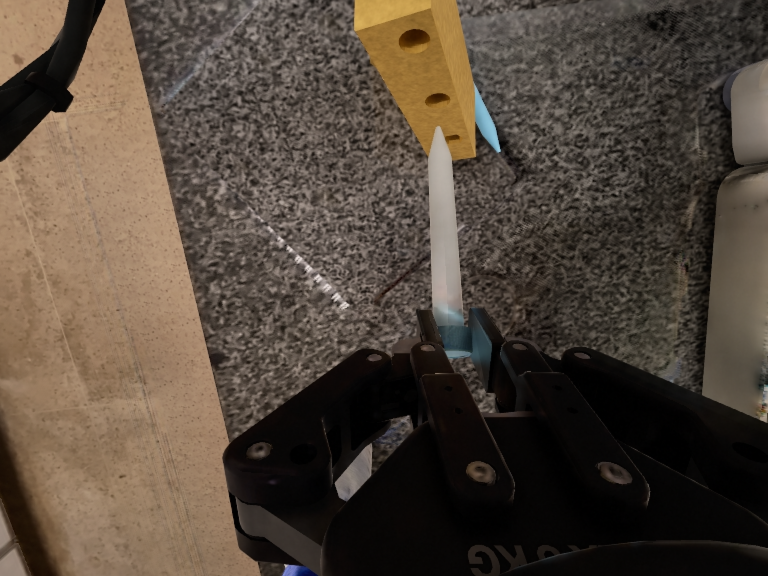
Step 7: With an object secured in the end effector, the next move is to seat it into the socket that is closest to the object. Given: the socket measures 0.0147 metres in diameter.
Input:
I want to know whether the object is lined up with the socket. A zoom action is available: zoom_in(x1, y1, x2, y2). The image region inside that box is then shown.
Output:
zoom_in(360, 50, 540, 230)
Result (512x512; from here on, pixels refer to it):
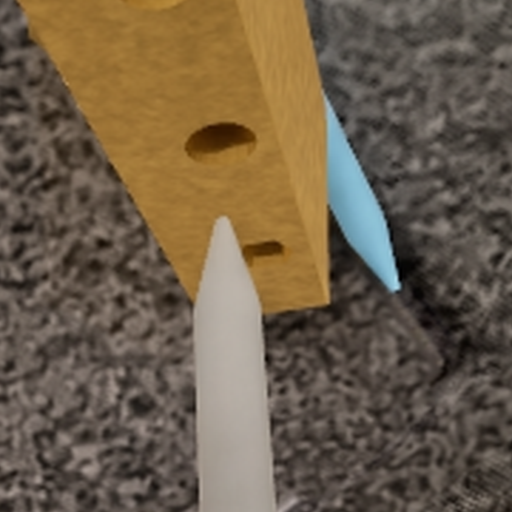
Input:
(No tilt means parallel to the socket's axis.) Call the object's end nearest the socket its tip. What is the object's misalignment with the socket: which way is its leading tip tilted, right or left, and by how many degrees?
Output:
Left, 2 degrees
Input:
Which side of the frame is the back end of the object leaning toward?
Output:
Right
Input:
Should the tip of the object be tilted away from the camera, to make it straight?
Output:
No
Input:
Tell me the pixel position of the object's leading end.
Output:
[222, 222]
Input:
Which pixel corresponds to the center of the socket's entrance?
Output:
[221, 145]
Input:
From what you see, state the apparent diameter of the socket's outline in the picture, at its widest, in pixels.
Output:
73
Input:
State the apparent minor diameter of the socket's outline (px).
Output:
43
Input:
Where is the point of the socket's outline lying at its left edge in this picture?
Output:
[184, 147]
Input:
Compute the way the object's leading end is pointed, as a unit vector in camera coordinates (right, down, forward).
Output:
[0.01, -0.94, 0.35]
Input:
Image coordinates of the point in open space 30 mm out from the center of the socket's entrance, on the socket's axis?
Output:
[221, 283]
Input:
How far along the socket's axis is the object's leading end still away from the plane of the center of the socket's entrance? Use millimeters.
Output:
16.9 mm
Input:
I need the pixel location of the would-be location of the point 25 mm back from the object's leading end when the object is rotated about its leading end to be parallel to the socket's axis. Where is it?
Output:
[222, 339]
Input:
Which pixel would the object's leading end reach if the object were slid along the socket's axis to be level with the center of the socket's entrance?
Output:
[222, 144]
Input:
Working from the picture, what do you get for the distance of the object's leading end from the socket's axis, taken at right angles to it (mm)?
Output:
0.3
